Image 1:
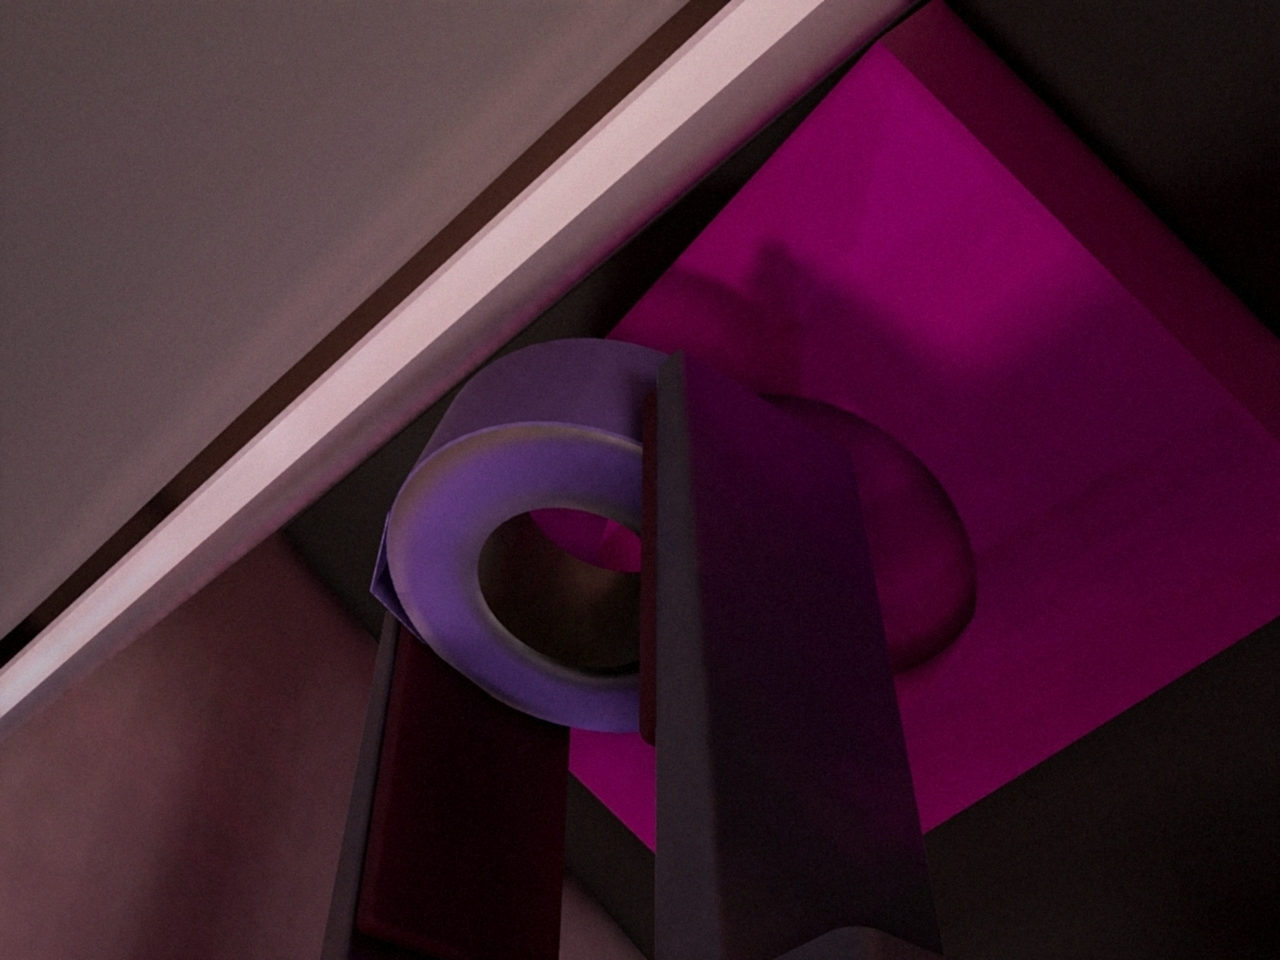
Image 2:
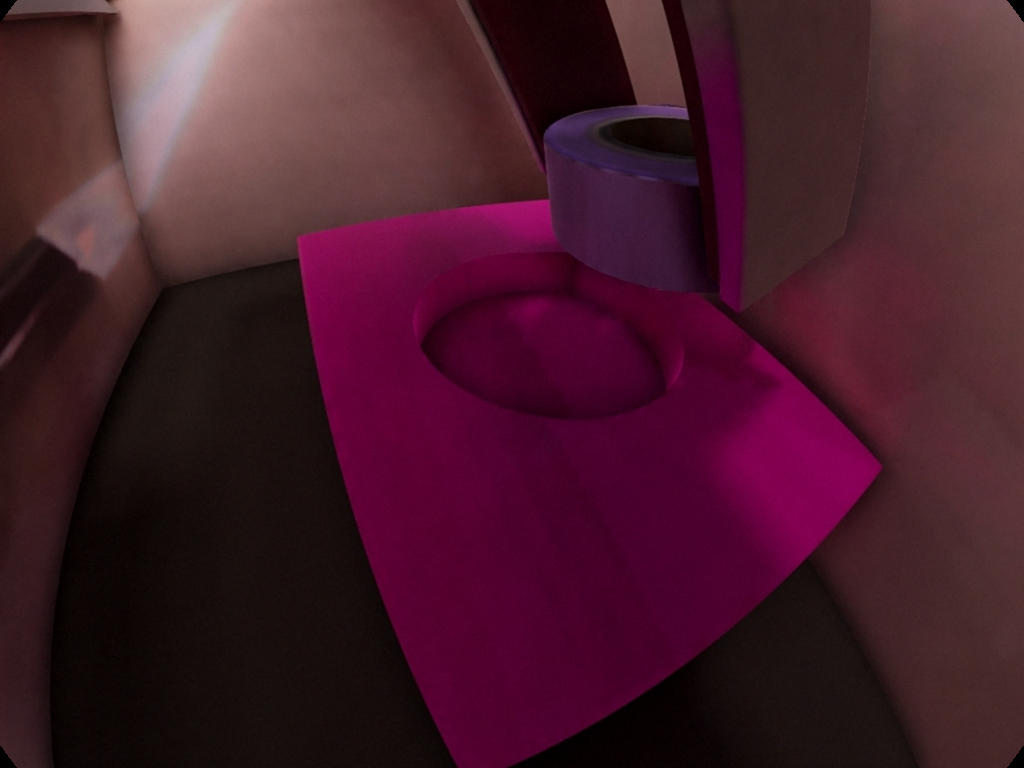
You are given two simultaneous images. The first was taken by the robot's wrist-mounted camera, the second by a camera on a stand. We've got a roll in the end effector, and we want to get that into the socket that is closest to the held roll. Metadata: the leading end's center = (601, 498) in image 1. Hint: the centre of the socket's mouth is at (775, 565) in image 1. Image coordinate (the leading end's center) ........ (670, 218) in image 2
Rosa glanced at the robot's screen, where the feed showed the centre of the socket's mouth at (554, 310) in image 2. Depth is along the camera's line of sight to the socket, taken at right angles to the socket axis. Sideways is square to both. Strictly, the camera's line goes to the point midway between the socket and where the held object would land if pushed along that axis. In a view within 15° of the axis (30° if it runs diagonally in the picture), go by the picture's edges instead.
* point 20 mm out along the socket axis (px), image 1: (723, 646)
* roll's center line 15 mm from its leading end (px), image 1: (568, 579)
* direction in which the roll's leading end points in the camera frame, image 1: [0.23, -0.59, 0.78]
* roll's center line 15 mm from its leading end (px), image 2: (676, 142)
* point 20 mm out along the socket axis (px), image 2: (571, 205)
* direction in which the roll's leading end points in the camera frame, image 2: [0.13, 0.65, 0.75]
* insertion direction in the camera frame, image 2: [-0.08, 0.72, 0.69]
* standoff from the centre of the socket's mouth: 17.2 mm
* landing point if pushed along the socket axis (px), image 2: (648, 294)
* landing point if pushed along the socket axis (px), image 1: (655, 439)
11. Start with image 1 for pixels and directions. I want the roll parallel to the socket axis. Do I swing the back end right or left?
left
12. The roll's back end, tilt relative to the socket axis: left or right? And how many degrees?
right, 12.8°
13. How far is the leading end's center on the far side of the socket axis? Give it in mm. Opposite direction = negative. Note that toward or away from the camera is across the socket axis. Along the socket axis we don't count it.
-4.1
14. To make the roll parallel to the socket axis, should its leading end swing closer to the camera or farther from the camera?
farther
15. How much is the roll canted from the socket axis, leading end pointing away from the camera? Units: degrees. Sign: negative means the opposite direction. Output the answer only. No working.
-2.9
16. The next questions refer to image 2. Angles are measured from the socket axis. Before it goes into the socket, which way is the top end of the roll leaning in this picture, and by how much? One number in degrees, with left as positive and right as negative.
10.0°
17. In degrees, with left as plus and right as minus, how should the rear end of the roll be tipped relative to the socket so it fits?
-10.0°
